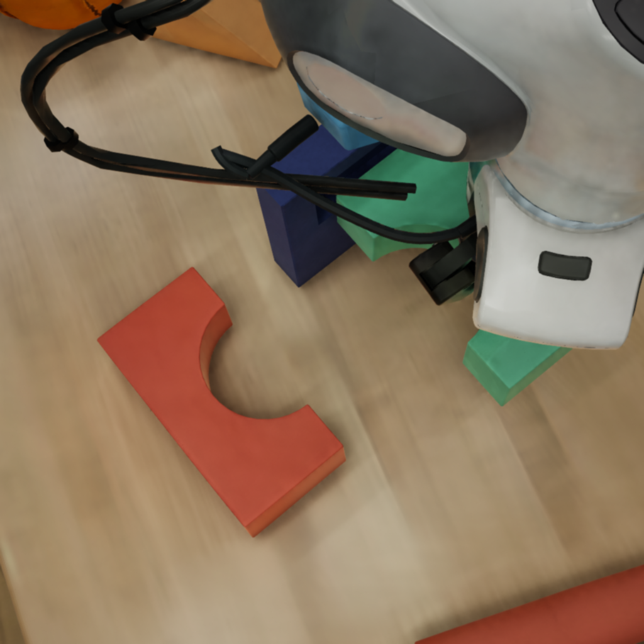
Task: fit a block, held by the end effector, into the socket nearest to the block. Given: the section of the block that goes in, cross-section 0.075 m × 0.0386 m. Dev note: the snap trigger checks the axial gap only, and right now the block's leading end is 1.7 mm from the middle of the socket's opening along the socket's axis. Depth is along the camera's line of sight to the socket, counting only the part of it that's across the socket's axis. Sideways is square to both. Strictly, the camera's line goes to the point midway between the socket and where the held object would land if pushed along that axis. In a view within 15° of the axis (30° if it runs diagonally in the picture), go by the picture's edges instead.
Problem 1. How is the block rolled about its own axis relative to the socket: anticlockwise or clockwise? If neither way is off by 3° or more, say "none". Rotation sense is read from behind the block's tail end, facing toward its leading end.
none
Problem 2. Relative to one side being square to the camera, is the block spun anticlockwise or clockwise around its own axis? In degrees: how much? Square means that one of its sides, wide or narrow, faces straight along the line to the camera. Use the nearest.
17.7° clockwise
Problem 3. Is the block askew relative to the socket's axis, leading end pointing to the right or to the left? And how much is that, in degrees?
1.2° right
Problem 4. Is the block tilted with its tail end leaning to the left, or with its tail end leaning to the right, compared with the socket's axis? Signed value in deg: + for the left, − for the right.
1.2
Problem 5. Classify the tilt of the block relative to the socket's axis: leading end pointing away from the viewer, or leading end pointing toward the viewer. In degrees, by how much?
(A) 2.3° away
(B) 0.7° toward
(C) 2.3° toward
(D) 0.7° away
C
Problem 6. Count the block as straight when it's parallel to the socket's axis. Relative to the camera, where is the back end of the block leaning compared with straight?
Away from the camera
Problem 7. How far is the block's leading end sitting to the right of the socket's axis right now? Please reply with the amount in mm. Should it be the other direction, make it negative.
6.9
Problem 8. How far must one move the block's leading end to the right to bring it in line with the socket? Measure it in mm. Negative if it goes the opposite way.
-6.9
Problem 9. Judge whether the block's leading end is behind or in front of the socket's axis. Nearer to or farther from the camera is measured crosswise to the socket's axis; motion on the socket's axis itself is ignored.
behind
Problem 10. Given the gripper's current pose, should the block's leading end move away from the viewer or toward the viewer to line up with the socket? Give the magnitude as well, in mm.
14.4 mm toward
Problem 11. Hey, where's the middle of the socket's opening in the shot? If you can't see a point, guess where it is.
(367, 171)
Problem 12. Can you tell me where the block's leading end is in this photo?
(383, 171)
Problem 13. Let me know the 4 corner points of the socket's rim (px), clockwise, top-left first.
(313, 194), (417, 115), (416, 149), (318, 225)
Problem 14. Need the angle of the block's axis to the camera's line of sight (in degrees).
71.0
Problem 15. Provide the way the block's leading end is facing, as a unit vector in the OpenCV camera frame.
[-0.63, -0.73, 0.27]
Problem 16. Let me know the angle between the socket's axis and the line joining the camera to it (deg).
68.2
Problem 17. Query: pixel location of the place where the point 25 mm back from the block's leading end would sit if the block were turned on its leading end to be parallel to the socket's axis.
(410, 199)
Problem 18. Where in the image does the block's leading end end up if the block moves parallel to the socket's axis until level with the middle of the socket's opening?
(381, 169)
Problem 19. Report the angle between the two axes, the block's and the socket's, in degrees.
2.6
